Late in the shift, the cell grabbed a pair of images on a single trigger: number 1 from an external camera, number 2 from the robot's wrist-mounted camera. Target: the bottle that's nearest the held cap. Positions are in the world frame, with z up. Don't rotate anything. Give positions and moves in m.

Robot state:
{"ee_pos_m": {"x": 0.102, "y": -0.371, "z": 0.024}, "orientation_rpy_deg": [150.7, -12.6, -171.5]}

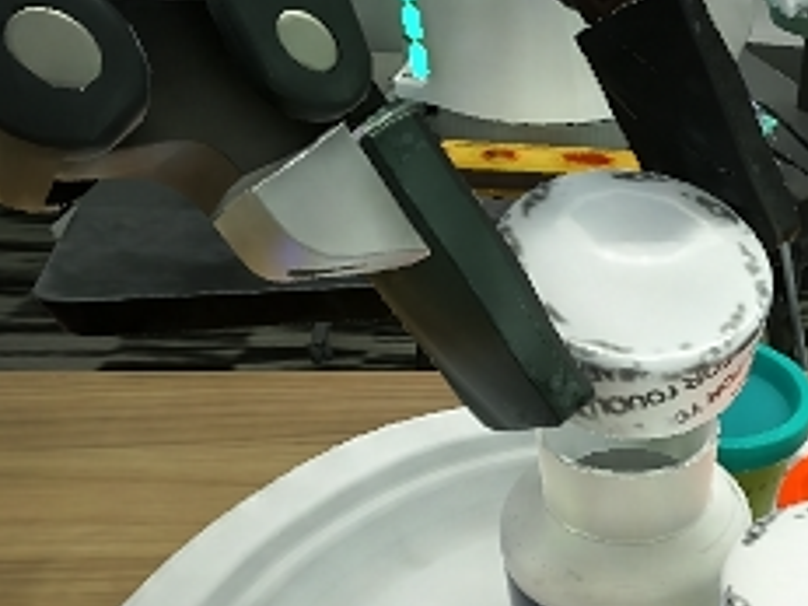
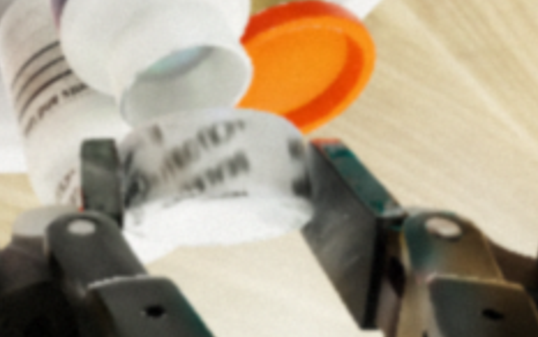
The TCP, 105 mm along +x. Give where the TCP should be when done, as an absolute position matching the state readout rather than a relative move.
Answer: {"x": 0.207, "y": -0.371, "z": 0.024}
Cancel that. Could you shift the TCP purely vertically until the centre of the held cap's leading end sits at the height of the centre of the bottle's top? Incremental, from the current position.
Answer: {"x": 0.000, "y": 0.000, "z": -0.014}
